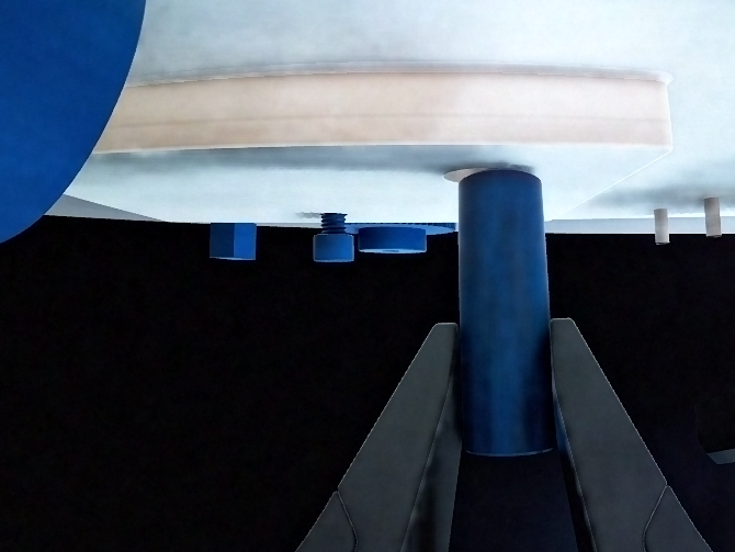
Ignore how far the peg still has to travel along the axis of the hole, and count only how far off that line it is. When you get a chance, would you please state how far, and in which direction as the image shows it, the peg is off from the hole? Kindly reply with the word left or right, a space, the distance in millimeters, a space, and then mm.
right 2.8 mm
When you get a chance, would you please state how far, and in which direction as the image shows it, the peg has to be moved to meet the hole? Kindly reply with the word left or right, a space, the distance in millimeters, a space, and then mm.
left 2.8 mm
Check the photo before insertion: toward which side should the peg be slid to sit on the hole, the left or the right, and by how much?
The left, 2.8 mm
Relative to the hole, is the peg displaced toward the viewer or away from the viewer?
Toward the viewer
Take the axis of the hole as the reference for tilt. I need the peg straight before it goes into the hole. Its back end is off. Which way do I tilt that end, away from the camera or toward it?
Away from the camera.
